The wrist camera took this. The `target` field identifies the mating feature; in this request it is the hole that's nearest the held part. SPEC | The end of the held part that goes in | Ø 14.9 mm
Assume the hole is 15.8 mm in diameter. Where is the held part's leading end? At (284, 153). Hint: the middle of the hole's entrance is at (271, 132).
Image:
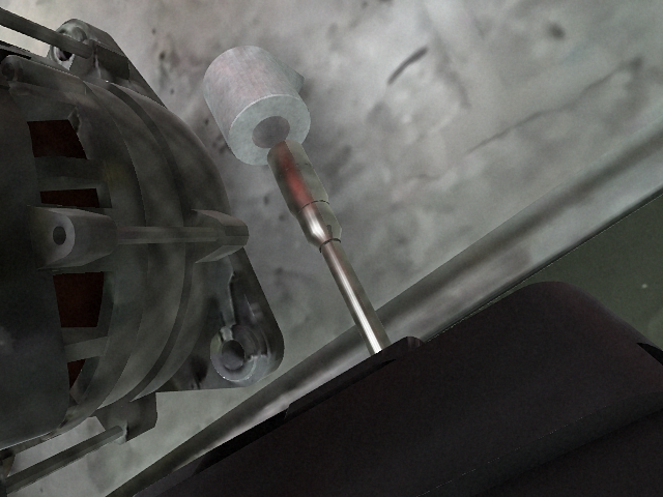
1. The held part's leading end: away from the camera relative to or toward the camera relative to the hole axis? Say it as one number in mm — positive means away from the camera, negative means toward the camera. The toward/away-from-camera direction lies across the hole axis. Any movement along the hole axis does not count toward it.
+2
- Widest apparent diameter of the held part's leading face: 38 px
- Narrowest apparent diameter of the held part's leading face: 26 px
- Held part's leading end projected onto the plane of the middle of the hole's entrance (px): (274, 136)
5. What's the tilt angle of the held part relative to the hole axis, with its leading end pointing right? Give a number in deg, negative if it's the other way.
+3
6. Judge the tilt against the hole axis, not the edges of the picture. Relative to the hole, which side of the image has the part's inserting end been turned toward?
Right
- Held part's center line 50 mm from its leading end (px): (335, 257)
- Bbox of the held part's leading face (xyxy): [265, 138, 302, 167]
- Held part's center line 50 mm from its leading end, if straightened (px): (342, 253)
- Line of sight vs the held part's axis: 48°
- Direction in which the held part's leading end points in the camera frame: [-0.39, -0.79, 0.47]
